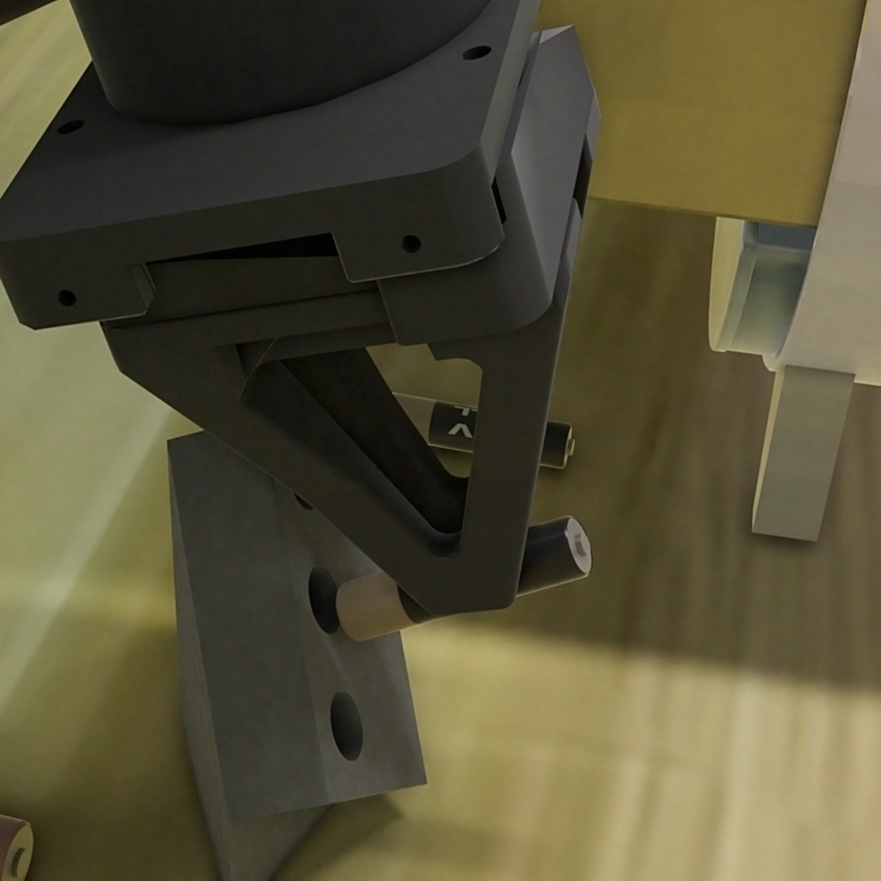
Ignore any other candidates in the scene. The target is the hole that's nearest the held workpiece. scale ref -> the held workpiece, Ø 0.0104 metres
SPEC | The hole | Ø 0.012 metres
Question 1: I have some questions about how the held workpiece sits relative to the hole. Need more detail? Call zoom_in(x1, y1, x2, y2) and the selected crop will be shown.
zoom_in(300, 520, 480, 700)
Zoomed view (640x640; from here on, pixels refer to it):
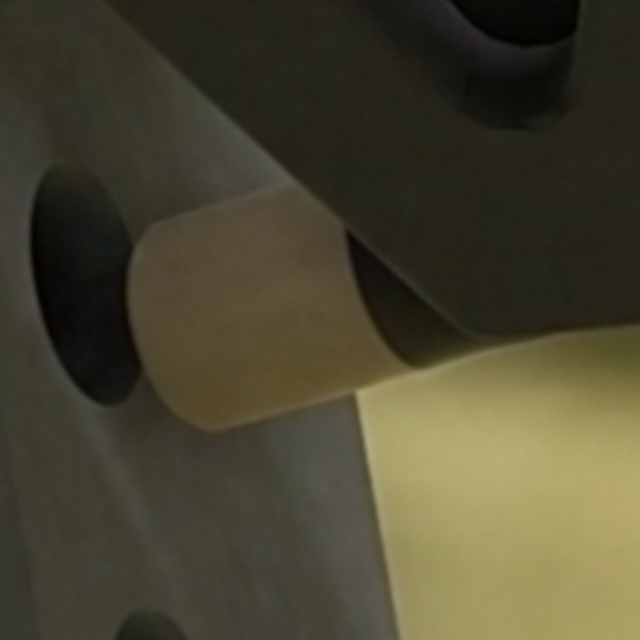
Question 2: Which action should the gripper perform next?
Tilt the held workpiece's back end 4° toward the bottom of the picture and 2° away from the viewer, pivoting on its leading end. Shift the held workpiece 3.0 mm toward the top of the picture and 1.9 mm toward the viewer. Then push it straight in.
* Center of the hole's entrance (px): (88, 283)
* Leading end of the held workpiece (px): (178, 328)
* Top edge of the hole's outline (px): (62, 160)
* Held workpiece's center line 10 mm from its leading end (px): (359, 275)
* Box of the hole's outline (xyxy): [29, 160, 146, 406]
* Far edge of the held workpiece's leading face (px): (225, 317)
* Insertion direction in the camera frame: [-0.91, 0.23, 0.36]
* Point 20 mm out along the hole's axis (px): (466, 199)
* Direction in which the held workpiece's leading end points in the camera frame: [-0.87, 0.28, 0.39]
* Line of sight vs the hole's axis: 65°
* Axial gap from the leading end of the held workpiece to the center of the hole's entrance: 3.2 mm
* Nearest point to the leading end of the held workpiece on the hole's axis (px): (148, 270)
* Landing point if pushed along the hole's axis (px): (118, 342)
